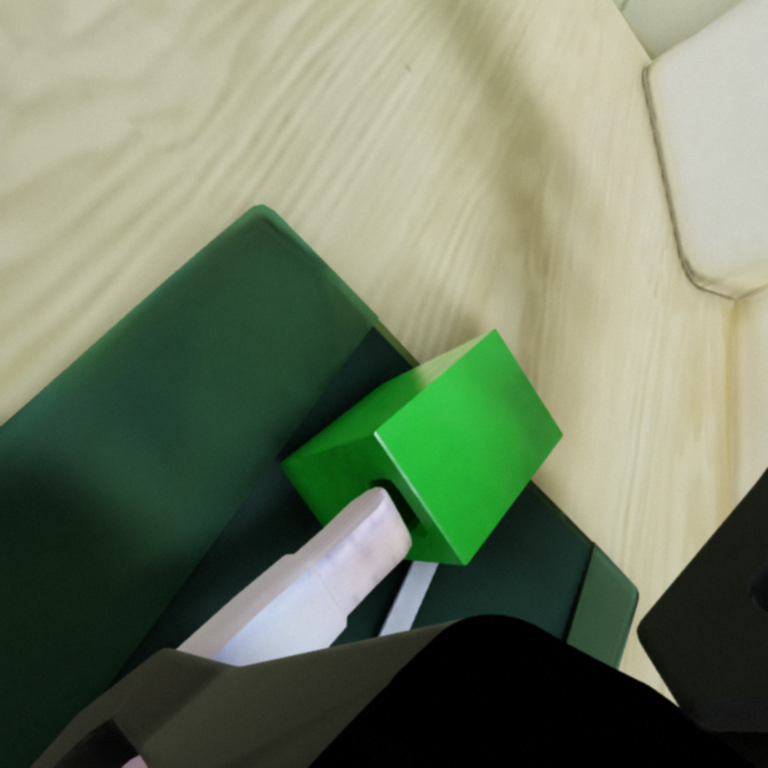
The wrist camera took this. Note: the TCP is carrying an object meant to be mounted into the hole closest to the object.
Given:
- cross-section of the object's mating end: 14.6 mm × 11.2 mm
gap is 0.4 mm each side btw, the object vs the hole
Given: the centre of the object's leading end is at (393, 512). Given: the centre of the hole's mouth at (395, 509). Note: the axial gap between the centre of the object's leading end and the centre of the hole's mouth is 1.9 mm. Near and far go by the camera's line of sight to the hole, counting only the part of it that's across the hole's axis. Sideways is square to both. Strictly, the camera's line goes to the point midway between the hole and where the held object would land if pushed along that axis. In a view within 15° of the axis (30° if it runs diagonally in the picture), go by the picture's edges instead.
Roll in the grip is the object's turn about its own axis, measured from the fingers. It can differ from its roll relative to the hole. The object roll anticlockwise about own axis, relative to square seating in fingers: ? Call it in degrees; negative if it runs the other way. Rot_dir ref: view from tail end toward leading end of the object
-4
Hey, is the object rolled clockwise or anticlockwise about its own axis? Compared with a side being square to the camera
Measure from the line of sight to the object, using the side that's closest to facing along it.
clockwise
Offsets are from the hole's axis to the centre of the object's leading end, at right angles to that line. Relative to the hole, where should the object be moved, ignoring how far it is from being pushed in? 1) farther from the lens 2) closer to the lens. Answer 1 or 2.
1
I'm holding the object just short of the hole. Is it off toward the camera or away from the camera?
It's off toward the camera.
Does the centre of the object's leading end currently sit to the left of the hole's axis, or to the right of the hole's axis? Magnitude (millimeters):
0 mm
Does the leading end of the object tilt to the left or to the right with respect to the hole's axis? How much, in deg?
2 degrees right
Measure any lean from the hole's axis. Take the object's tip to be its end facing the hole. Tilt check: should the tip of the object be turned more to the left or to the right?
left
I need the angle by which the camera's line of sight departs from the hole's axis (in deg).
64
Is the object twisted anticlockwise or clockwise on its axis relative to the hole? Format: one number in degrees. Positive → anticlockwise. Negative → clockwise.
-10
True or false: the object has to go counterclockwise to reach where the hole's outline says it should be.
True.
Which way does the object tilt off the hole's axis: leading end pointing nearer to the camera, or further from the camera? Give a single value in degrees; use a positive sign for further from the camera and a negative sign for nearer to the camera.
-1
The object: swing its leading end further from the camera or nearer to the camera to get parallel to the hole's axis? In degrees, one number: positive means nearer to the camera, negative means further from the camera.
-1
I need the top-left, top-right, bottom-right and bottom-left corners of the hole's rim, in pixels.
(361, 482), (390, 477), (432, 538), (399, 537)
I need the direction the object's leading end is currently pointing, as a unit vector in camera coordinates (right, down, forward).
[0.68, -0.49, 0.55]
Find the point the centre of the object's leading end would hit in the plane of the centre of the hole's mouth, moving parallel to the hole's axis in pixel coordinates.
(399, 506)
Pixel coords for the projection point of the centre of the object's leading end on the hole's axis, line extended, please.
(389, 515)
